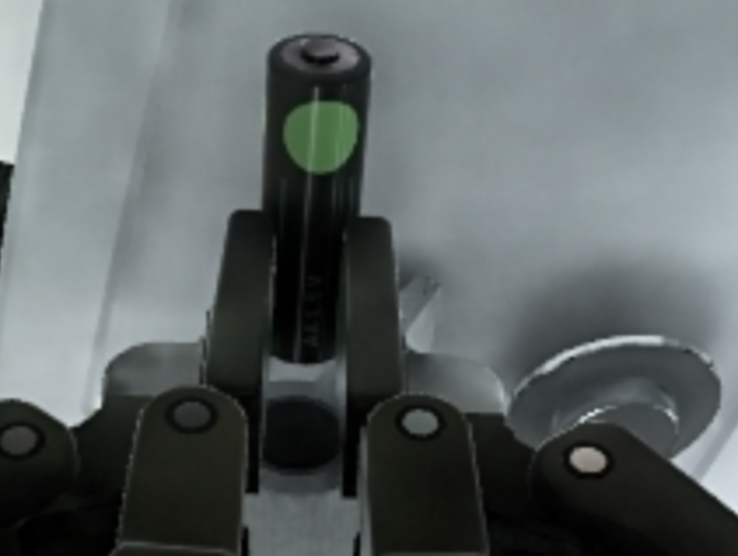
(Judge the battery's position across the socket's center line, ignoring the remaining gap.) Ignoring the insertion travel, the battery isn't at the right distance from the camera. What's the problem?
It's too far from the camera.
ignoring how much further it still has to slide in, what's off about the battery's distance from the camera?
it's too far
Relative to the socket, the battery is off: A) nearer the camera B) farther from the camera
B
